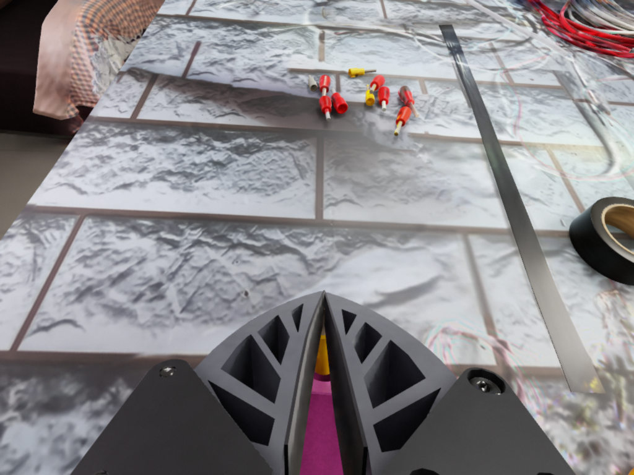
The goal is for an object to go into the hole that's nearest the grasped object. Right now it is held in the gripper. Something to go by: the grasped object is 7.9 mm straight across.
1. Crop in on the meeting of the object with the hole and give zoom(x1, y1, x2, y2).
zoom(280, 310, 380, 410)
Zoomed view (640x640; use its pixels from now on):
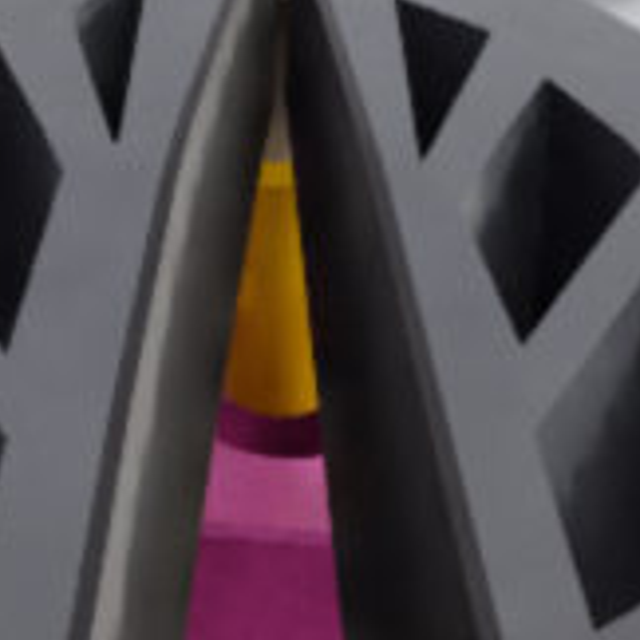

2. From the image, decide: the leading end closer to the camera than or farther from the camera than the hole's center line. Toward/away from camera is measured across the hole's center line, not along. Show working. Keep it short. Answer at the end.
Leading end at (281, 372), hole at (270, 428)
Gap along the axis ≈ 2.7 mm
Pushed straight in, it lands at (276, 417)
Its miss has a component of 11.3 px farther from the camera
Scale that way ≈ 6.05 px/mm
Offset = 11.3 / 6.05 = 1.9 mm
So: farther

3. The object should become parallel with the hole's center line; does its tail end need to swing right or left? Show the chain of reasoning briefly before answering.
Leading end at (281, 372)
20 mm back along its center line: (275, 88)
If it were straight, that would be at (320, 43)
The difference has a component of 38.1 px left
At about 16.72 px/mm, that's 38.1 / 16.72 = 2.3 mm
Its tail end leans asin(2.3 / 20) = 7° that way, so its leading end points right
So: right

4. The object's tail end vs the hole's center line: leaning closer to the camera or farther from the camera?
closer
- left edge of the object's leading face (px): (216, 369)
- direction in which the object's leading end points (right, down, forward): [0.03, 0.95, 0.31]
